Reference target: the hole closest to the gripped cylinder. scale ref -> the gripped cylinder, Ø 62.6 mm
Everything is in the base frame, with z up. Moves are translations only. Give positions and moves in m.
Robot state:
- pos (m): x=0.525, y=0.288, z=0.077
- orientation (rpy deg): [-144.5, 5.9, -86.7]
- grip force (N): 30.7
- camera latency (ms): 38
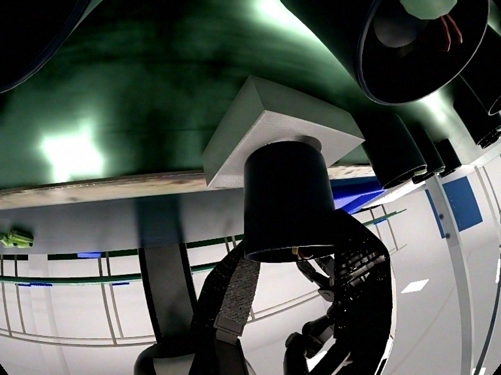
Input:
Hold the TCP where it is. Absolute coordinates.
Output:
x=0.525, y=0.288, z=0.077
